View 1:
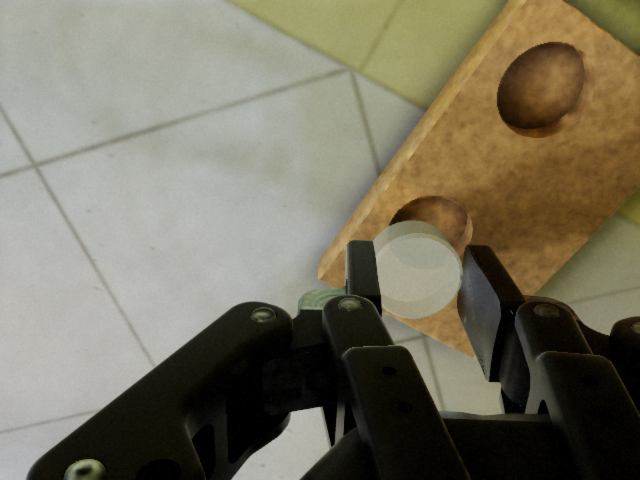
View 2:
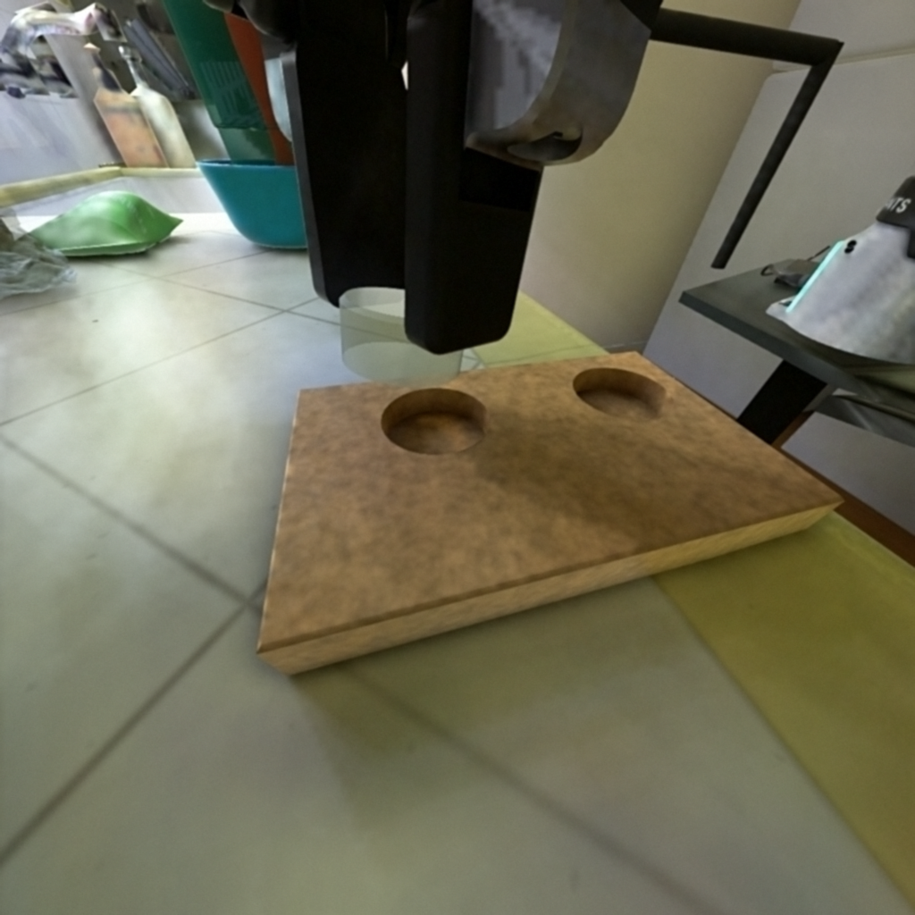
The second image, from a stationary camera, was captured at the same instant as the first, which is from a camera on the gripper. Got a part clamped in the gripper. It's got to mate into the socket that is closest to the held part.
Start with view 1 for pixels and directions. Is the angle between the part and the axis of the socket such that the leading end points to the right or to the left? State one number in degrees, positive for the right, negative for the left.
-4
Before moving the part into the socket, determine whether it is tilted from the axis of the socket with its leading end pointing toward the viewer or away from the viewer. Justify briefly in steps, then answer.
Leading end at (409, 262)
10 mm back along its center line: (414, 274)
If it were straight, that would be at (414, 280)
The difference has a component of 5.0 px toward the viewer
At about 2.81 px/mm, that's 5.0 / 2.81 = 1.8 mm
Its back end leans asin(1.8 / 10) = 10° that way, so its leading end points away from the viewer
Answer: Away
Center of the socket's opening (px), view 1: (429, 233)
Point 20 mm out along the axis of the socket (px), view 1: (440, 267)
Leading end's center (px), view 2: (403, 361)
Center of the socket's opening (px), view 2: (435, 417)
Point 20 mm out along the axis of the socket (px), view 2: (433, 341)
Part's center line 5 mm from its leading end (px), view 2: (404, 340)
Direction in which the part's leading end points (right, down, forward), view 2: [-0.16, 0.79, 0.59]
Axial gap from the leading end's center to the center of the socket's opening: 13.2 mm
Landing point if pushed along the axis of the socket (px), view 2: (407, 408)
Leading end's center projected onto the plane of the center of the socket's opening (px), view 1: (404, 240)
